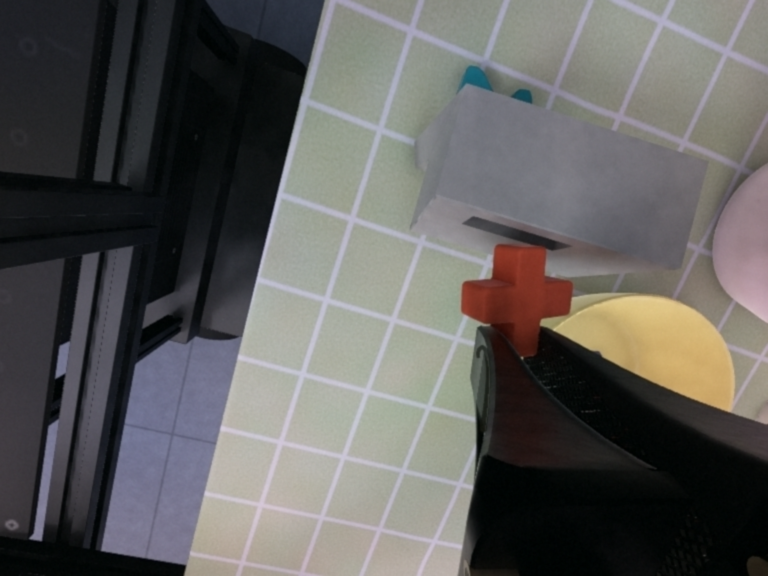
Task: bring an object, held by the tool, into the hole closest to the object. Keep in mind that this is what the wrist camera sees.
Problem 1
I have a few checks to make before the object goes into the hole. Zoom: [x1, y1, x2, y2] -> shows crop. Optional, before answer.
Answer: [400, 150, 680, 430]
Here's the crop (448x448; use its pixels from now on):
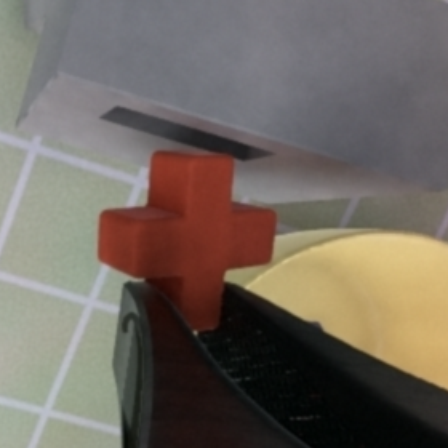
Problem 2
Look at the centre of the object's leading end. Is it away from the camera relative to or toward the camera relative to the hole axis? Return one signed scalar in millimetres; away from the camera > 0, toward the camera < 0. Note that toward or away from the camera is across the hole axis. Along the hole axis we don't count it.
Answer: -5
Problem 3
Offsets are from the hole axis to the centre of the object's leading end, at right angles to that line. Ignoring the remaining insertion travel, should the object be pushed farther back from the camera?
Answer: Yes.
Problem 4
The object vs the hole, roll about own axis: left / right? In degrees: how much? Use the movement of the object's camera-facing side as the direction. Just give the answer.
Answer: Right, 18.4°
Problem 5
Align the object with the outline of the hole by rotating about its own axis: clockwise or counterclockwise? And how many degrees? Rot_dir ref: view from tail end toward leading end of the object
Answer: Counterclockwise, 18.4°
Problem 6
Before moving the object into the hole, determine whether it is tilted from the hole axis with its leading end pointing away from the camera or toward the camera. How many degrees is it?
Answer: Toward, 18.1°
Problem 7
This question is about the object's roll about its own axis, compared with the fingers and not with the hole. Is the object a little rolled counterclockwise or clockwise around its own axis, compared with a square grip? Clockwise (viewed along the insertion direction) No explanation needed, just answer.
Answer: Clockwise
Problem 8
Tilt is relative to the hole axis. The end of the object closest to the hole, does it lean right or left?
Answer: It leans left.
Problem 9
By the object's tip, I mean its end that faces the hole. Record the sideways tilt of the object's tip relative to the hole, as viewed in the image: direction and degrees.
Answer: Left, 10.9°
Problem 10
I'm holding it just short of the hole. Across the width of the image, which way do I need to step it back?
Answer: To the left.
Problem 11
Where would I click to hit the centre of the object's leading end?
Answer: (191, 151)
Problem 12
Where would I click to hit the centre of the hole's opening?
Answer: (184, 135)
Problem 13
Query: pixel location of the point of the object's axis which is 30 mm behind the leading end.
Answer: (180, 305)
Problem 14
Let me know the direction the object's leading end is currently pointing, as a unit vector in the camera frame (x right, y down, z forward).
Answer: [-0.01, -0.98, -0.21]
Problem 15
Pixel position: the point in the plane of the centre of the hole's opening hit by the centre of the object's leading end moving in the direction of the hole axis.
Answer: (197, 131)
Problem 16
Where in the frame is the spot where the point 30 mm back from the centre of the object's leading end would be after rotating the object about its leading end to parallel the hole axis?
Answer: (148, 308)
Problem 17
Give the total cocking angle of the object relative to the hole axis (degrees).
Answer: 21.0°
